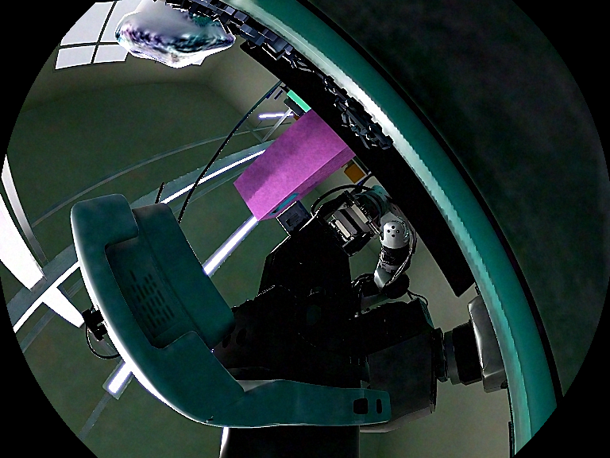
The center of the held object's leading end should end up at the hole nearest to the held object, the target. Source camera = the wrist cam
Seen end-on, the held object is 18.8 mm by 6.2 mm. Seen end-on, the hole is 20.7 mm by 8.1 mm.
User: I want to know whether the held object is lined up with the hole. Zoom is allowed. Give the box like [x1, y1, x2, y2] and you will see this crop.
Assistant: [250, 160, 350, 260]
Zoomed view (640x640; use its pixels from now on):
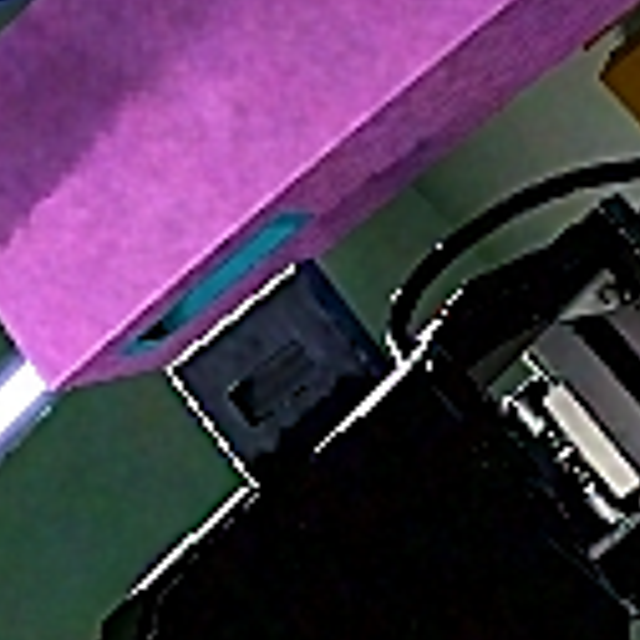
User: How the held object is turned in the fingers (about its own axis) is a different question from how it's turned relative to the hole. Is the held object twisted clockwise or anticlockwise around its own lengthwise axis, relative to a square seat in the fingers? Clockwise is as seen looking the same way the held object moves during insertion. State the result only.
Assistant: Clockwise
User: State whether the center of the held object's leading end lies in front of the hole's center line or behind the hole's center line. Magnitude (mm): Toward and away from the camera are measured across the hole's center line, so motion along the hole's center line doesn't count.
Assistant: Unclear from this view: somewhere between 11 mm in front and 0 mm. A closer look or another angle would help.
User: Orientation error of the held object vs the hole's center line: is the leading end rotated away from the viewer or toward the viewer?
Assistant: Toward
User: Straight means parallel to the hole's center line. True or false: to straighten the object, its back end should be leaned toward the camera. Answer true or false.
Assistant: true
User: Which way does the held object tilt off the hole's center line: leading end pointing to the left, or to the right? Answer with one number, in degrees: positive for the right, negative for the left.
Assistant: -2
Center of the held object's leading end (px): [237, 313]
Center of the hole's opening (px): [215, 284]
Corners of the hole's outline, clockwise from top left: [132, 343], [269, 226], [299, 226], [166, 337]
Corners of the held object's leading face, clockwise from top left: [163, 369], [294, 263], [312, 256], [186, 358]
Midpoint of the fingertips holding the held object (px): [365, 432]
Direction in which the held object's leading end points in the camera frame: [-0.60, -0.80, -0.04]
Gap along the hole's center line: 5 mm
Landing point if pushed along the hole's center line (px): [212, 276]
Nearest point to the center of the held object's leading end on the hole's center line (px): [240, 320]
